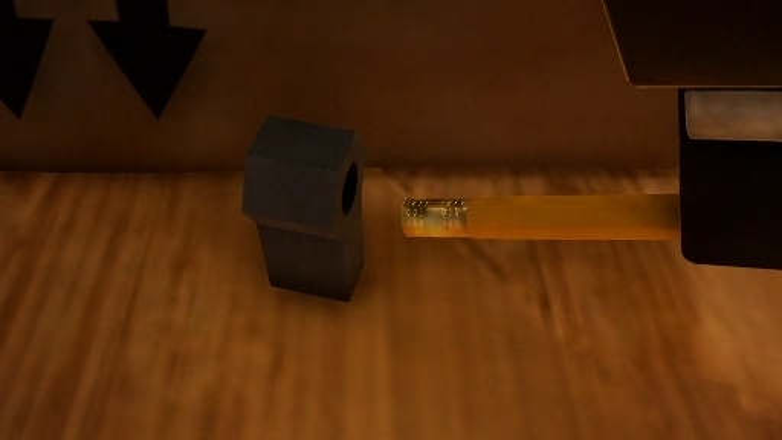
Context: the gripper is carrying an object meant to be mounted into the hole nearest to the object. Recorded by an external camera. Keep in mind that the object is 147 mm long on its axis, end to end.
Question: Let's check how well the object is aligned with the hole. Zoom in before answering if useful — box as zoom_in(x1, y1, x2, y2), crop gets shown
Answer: zoom_in(240, 60, 570, 390)
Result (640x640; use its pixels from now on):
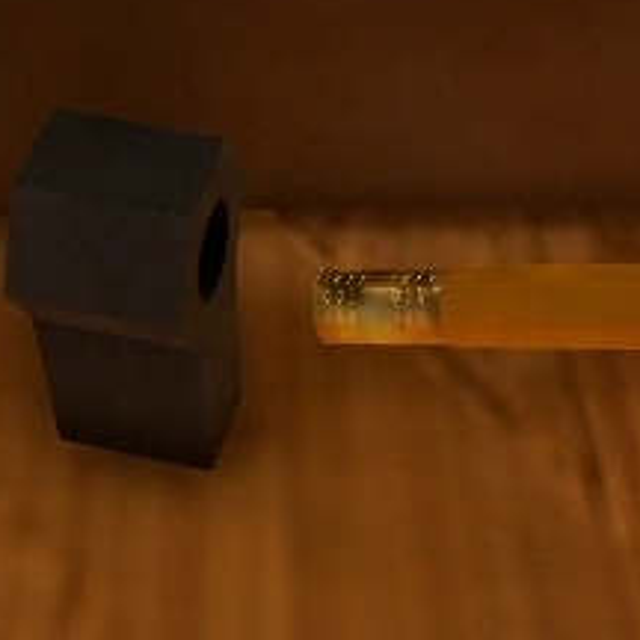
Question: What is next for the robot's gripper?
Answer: Swing the object's back end 10.1° down in the image and 15.9° away from the camera, pivoting on its leading end. Move the object 3.4 mm up in the image and 2.5 mm toward the camera. Then push it straight in.
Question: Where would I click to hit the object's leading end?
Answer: [327, 305]
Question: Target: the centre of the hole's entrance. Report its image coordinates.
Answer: [214, 249]
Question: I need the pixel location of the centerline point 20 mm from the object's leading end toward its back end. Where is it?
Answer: [518, 304]
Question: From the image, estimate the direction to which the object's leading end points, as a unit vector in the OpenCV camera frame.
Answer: [-0.89, 0.00, 0.45]
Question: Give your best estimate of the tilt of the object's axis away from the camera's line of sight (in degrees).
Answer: 64.4
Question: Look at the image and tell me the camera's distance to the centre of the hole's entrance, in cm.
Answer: 17.4 cm
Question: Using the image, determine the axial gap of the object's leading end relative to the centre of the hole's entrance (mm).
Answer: 11.9
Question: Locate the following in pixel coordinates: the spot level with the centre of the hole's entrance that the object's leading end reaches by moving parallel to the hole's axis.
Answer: [213, 283]
